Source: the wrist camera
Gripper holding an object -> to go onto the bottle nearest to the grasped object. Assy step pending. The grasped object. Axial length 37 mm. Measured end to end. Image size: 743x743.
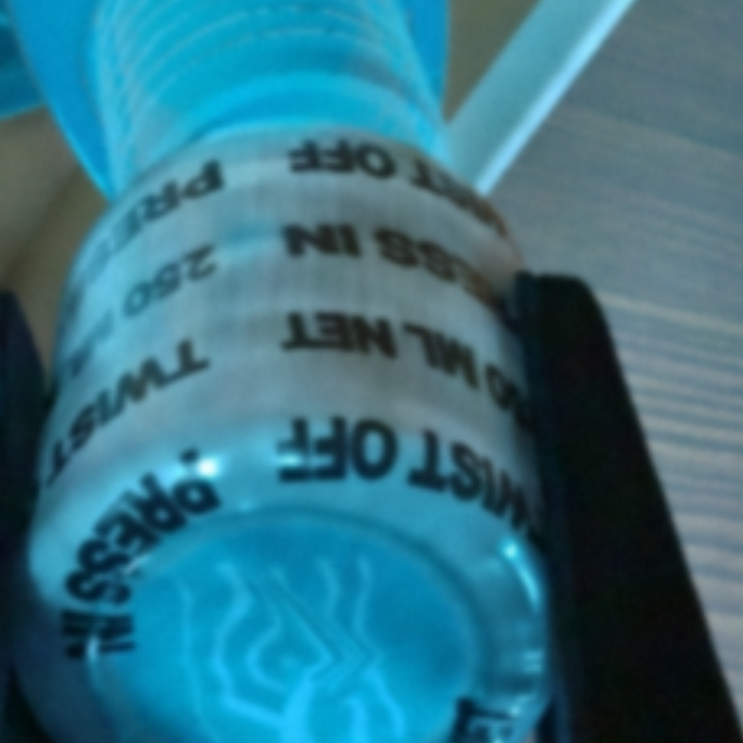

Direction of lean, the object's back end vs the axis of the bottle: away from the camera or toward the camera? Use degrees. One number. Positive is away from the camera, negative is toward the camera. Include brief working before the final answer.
Leading end at (300, 302)
30 mm back along its center line: (290, 585)
If it were straight, that would be at (380, 608)
The difference has a component of 39.1 px toward the camera
At about 11.87 px/mm, that's 39.1 / 11.87 = 3.3 mm
Its back end leans asin(3.3 / 30) = 6° that way, so its leading end points away from the camera
Answer: -6

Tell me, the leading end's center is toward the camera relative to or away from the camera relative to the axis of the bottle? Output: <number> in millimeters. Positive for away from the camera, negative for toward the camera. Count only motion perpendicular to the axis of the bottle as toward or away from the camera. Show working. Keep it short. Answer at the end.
Leading end at (300, 302), bottle at (295, 215)
Gap along the axis ≈ 4.0 mm
Pushed straight on, it lands at (291, 268)
Its miss has a component of 50.3 px away from the camera
Scale that way ≈ 11.2 px/mm
Offset = 50.3 / 11.2 = 4.5 mm
Answer: 4.5

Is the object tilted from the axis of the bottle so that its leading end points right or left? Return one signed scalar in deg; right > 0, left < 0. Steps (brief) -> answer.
Leading end at (300, 302)
30 mm back along its center line: (290, 585)
If it were straight, that would be at (380, 608)
The difference has a component of 81.2 px left
At about 17.16 px/mm, that's 81.2 / 17.16 = 4.7 mm
Its back end leans asin(4.7 / 30) = 9° that way, so its leading end points right
Answer: 9
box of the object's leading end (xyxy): [79, 108, 520, 476]
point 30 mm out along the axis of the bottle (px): (374, 503)
